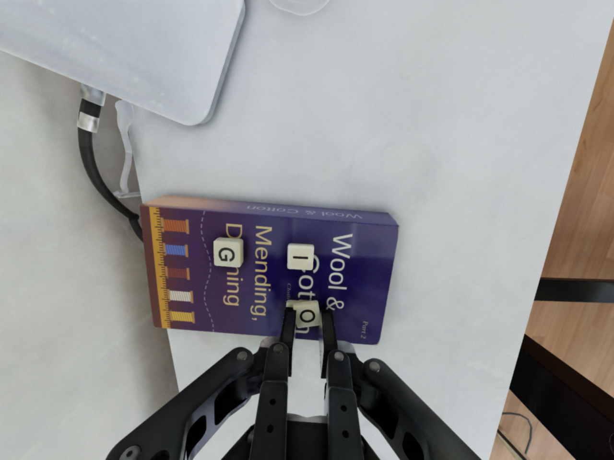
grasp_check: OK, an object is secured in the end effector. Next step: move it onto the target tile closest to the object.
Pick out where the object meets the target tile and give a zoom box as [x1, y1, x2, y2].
[240, 260, 340, 360]
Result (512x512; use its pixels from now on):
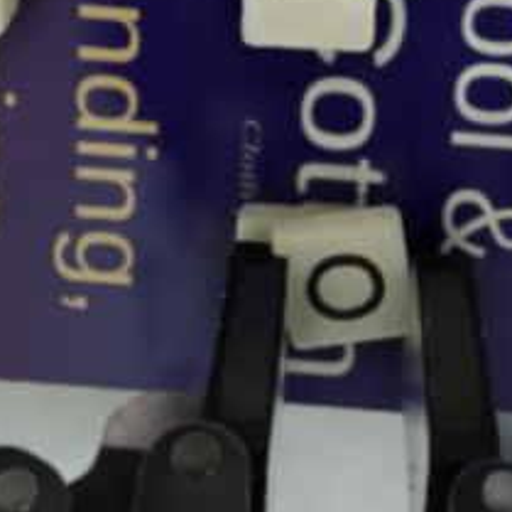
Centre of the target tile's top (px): [296, 277]
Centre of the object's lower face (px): [345, 270]
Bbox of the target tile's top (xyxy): [230, 216, 364, 337]
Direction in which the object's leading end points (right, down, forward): [0.01, -0.18, 0.98]
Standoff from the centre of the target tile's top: 2 mm
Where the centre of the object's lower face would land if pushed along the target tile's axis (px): [345, 262]
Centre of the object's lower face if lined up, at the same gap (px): [295, 286]
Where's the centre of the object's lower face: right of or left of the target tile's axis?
Right
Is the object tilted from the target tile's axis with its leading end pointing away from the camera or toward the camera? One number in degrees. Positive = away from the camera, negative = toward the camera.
3
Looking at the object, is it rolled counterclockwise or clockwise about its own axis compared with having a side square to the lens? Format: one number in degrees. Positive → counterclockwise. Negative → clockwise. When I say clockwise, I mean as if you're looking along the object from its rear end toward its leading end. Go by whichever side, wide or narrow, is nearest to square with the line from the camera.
10
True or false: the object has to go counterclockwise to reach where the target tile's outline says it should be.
False.
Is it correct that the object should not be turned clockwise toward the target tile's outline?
No
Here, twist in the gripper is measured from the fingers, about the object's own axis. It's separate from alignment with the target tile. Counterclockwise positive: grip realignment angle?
-14°
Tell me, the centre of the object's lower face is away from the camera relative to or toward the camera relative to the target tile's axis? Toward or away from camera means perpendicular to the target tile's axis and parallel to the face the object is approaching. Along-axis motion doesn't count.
Toward
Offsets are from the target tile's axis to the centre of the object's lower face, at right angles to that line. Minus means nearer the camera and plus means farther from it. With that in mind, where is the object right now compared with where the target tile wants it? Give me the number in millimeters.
-3 mm
